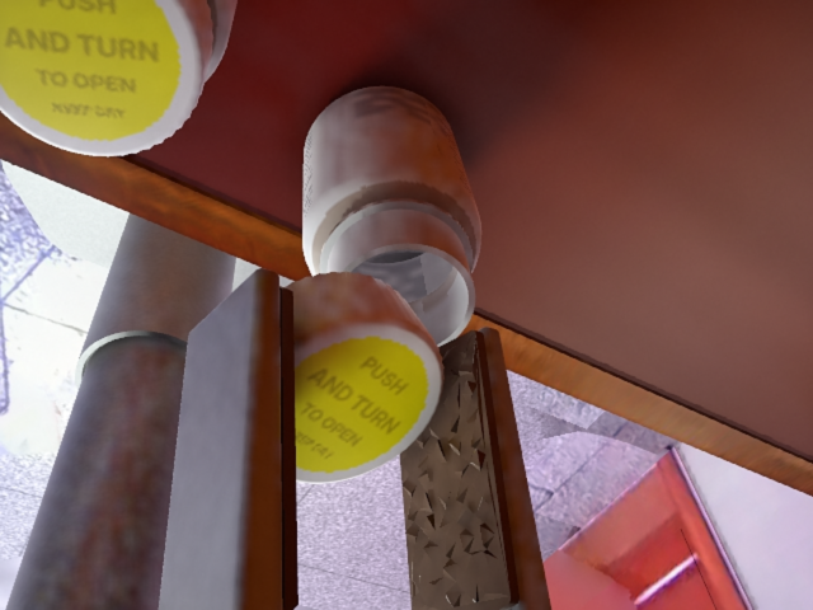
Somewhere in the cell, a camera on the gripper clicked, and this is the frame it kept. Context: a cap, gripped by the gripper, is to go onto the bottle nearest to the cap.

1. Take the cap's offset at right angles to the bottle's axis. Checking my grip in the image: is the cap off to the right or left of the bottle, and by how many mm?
Left, 16.4 mm

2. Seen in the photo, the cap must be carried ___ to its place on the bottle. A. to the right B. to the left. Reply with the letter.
A

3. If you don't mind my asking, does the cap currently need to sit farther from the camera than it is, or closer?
farther

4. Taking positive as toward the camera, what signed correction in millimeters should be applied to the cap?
-3.4 mm

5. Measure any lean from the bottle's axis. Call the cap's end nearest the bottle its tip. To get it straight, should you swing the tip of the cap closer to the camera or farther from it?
closer

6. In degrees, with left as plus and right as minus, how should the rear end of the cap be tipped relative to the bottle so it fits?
+17°
